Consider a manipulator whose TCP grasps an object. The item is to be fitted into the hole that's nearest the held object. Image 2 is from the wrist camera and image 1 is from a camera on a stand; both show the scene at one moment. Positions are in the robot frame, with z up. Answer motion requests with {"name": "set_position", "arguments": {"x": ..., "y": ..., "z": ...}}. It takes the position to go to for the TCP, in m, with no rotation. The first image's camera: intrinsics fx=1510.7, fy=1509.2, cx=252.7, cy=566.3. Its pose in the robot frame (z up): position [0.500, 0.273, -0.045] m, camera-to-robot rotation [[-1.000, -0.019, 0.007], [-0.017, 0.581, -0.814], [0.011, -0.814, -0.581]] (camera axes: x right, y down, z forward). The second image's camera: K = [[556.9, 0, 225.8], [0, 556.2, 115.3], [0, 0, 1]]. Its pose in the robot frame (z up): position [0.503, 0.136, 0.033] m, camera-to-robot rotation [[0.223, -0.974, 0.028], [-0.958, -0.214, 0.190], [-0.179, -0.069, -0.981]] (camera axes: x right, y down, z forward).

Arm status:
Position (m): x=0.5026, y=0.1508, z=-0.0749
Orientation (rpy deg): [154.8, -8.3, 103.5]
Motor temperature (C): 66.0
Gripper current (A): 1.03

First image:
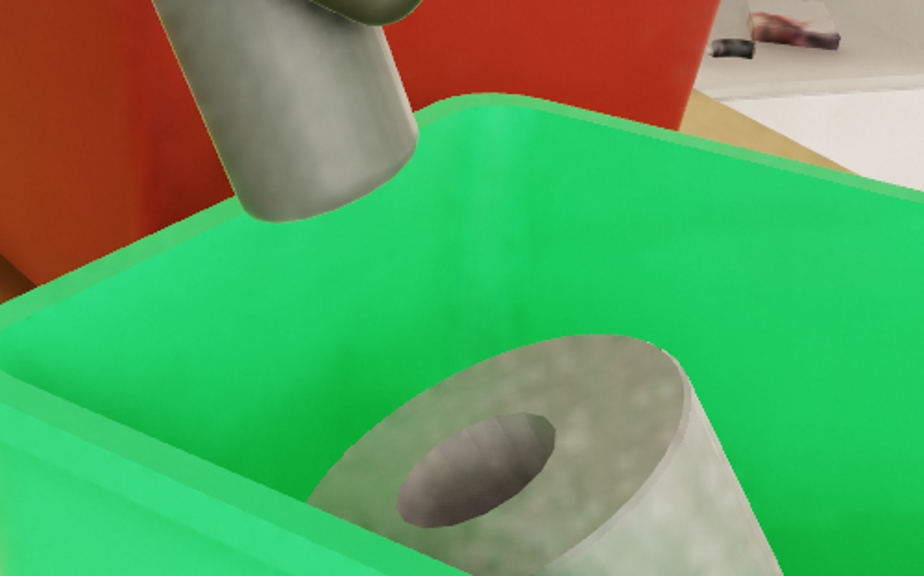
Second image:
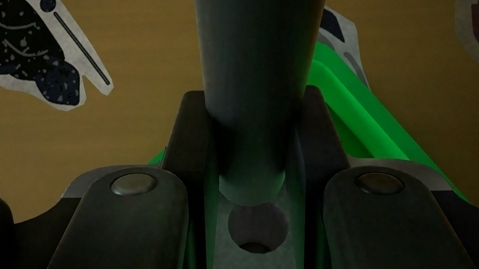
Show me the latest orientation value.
[154.8, -8.3, 103.5]
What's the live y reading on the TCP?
0.1508 m
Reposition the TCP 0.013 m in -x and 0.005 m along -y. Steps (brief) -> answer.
Now at x=0.5026, y=0.1508, z=-0.0749
Move by x=-0.0130, y=-0.0050, z=0.0000
x: 0.5026 - 0.0130 = 0.4896
y: 0.1508 - 0.0050 = 0.1458
z: -0.0749 + 0.0000 = -0.0749
Final answer: {"name": "set_position", "arguments": {"x": 0.4896, "y": 0.1458, "z": -0.0749}}
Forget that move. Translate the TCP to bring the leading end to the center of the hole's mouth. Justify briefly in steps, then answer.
Now at x=0.5026, y=0.1508, z=-0.0749
Move by x=-0.0146, y=-0.0019, z=-0.0287
x: 0.5026 - 0.0146 = 0.4880
y: 0.1508 - 0.0019 = 0.1489
z: -0.0749 - 0.0287 = -0.1036
Final answer: {"name": "set_position", "arguments": {"x": 0.4880, "y": 0.1489, "z": -0.1036}}
